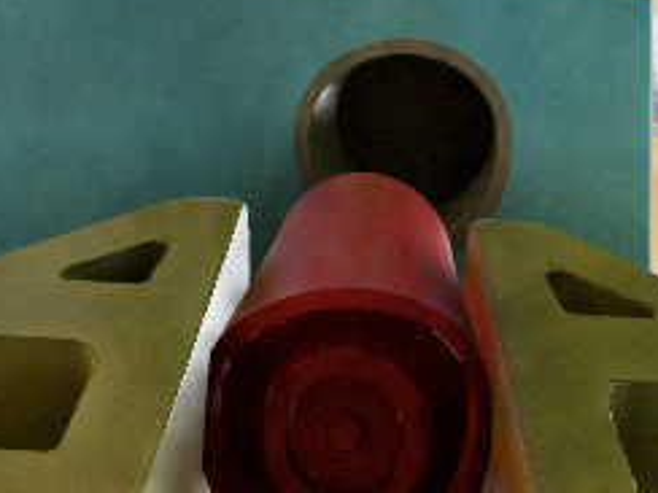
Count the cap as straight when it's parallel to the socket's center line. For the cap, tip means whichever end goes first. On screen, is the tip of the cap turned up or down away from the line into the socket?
up
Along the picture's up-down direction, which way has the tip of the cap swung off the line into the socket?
Upward
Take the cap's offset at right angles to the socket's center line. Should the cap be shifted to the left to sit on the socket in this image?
No
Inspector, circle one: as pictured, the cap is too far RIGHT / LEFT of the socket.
Left
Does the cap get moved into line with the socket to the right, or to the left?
right
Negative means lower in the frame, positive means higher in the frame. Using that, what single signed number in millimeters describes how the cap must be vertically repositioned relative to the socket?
+9.0 mm
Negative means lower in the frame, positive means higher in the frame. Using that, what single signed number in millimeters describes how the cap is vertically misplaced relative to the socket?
-9.0 mm
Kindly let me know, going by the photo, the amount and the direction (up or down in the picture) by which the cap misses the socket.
Down, 9.0 mm
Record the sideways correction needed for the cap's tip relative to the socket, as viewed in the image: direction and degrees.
Right, 4°
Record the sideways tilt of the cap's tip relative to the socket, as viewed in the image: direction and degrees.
Left, 4°
